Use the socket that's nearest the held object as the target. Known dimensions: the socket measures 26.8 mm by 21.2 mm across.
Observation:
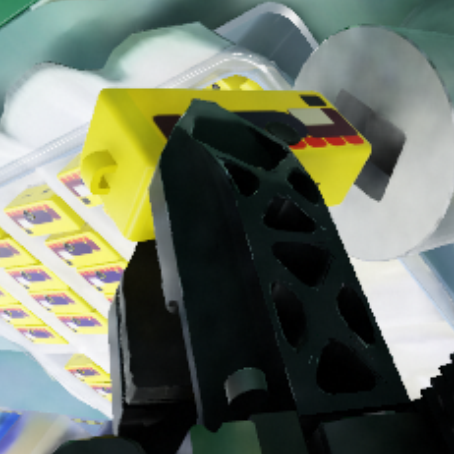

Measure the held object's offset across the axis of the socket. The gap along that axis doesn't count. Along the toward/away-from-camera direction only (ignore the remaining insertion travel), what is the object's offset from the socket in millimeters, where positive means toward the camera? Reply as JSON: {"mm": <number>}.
{"mm": -6.5}
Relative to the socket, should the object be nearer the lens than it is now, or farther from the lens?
Nearer
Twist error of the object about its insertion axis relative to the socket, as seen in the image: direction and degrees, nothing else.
clockwise 8.9°
